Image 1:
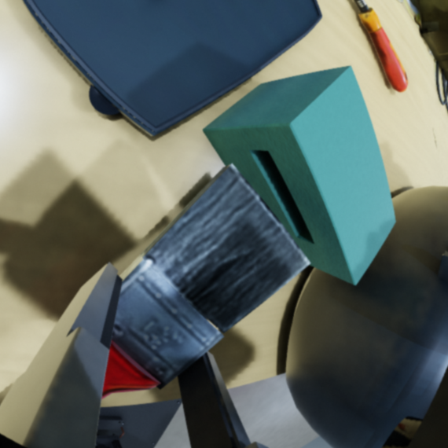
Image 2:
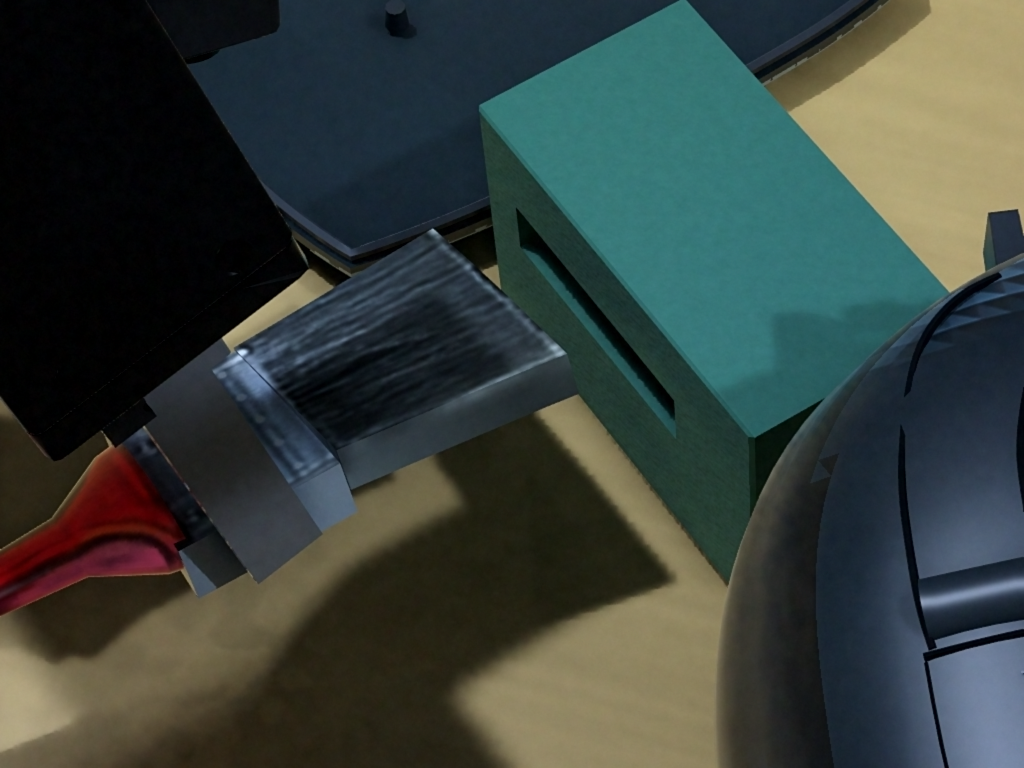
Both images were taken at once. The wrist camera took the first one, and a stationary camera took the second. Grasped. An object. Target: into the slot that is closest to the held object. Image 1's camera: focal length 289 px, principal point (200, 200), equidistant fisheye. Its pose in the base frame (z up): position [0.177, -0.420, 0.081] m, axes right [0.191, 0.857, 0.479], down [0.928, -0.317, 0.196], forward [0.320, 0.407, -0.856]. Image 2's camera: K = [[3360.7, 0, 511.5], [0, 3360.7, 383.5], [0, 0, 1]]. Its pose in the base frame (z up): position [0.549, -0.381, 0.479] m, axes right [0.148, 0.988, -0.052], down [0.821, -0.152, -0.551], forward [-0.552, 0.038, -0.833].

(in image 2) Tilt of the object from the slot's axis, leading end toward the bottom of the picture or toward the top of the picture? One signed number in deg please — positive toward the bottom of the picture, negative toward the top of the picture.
-1
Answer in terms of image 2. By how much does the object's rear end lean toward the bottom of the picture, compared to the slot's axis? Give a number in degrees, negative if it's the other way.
+1
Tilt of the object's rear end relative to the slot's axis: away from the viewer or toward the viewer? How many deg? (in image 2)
away, 1 degree
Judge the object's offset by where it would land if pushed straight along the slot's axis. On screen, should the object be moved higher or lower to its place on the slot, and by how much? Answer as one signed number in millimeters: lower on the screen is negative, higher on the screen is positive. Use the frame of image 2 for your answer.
-9.3 mm
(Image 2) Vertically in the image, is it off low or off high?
High
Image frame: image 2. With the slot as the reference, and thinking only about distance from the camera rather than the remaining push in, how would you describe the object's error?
Closer to the camera than the target
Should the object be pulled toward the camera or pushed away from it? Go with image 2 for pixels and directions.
pushed
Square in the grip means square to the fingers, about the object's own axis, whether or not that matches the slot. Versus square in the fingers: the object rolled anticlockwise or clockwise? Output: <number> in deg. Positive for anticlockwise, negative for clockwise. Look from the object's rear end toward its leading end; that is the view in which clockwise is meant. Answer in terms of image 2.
+4
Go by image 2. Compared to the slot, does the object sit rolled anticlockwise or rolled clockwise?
anticlockwise
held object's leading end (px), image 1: (269, 216)
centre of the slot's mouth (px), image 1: (285, 200)
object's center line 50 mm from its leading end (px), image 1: (167, 315)
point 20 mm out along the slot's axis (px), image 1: (253, 234)
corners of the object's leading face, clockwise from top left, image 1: (223, 166), (233, 162), (311, 262), (298, 259)
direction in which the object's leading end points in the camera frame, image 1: [0.72, -0.66, 0.23]
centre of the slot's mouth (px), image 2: (594, 320)
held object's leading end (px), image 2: (505, 307)
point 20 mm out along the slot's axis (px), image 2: (496, 374)
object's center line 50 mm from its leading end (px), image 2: (253, 447)
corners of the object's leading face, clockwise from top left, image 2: (435, 226), (567, 352), (580, 393), (448, 266)
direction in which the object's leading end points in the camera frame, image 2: [0.85, -0.48, 0.24]
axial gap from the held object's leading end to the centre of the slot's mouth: 13.7 mm
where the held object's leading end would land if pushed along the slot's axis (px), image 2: (572, 271)
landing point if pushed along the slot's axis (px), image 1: (292, 191)
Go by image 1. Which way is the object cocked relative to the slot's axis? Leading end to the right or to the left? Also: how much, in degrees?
right, 1 degree
